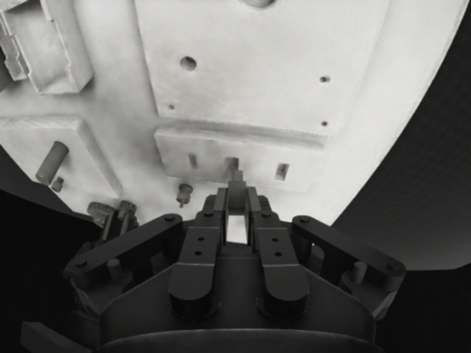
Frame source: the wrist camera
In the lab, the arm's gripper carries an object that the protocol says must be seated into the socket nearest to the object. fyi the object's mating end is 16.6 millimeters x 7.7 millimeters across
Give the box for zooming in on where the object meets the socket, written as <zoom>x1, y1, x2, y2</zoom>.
<zoom>170, 130, 270, 230</zoom>
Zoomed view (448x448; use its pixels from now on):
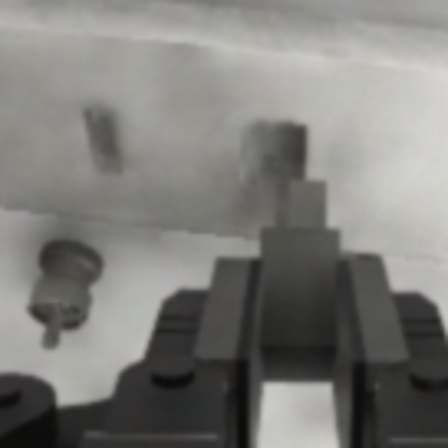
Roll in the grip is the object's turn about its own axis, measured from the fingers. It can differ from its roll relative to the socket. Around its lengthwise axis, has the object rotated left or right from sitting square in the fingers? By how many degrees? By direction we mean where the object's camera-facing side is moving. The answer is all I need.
0 deg
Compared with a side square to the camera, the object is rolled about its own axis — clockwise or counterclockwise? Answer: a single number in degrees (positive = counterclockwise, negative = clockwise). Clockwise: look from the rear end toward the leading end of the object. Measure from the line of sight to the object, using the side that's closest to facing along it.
0
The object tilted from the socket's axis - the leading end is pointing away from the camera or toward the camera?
Toward
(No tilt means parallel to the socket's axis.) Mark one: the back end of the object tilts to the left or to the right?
right
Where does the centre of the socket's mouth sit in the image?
(272, 160)
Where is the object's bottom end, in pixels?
(300, 201)
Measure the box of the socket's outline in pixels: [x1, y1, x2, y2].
[240, 120, 306, 199]
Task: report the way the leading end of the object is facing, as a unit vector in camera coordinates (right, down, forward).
[0.02, -0.92, 0.40]
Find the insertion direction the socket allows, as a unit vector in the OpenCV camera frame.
[0.13, -0.81, 0.57]
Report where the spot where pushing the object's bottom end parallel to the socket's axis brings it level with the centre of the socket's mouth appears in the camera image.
(305, 165)
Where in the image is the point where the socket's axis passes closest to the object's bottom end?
(266, 196)
